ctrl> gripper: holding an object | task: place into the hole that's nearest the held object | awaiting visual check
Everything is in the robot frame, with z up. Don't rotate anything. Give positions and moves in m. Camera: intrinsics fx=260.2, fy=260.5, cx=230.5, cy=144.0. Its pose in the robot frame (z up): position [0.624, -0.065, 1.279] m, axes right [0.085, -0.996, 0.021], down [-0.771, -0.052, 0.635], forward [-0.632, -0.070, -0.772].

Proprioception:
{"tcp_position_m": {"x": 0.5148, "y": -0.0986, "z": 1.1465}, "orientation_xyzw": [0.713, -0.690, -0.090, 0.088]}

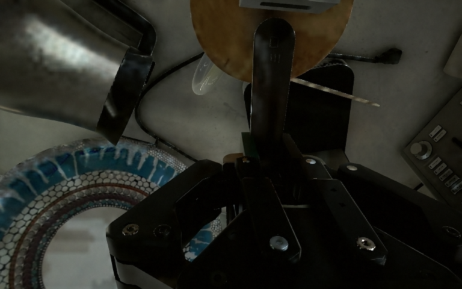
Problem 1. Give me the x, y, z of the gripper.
{"x": 0.5148, "y": -0.0986, "z": 1.1465}
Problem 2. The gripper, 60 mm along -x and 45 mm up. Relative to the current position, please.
{"x": -0.0600, "y": 0.0000, "z": 0.0450}
